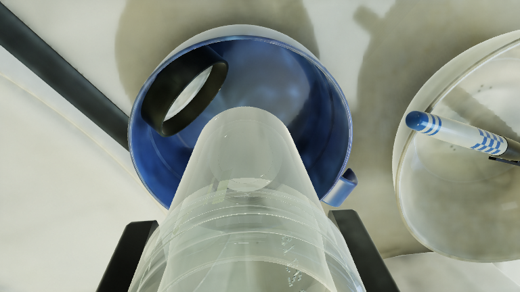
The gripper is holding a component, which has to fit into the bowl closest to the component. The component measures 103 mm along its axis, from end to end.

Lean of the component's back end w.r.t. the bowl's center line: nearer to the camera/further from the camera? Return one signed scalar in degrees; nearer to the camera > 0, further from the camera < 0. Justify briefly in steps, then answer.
Leading end at (245, 153)
50 mm back along its center line: (246, 205)
If it were straight, that would be at (248, 233)
The difference has a component of 25.4 px nearer to the camera
At about 2.47 px/mm, that's 25.4 / 2.47 = 10.3 mm
Its back end leans asin(10.3 / 50) = 12° that way, so its leading end points further from the camera
Answer: +12
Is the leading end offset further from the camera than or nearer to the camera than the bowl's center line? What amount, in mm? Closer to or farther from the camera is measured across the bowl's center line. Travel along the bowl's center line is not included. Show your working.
Leading end at (245, 153), bowl at (242, 148)
Gap along the axis ≈ 15.9 mm
Pushed straight in, it lands at (244, 136)
Its miss has a component of 12.4 px nearer to the camera
Scale that way ≈ 1.84 px/mm
Offset = 12.4 / 1.84 = 6.7 mm
Answer: nearer, 6.7 mm
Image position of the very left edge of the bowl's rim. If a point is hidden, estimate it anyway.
(132, 151)
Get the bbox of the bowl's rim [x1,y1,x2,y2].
[131, 39, 349, 229]
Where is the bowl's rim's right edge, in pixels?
(349, 145)
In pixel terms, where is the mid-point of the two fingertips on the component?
(245, 241)
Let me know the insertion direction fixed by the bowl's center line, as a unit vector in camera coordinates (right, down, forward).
[-0.05, -0.49, 0.87]
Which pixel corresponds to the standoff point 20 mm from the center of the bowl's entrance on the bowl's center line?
(242, 171)
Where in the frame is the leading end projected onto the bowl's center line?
(242, 166)
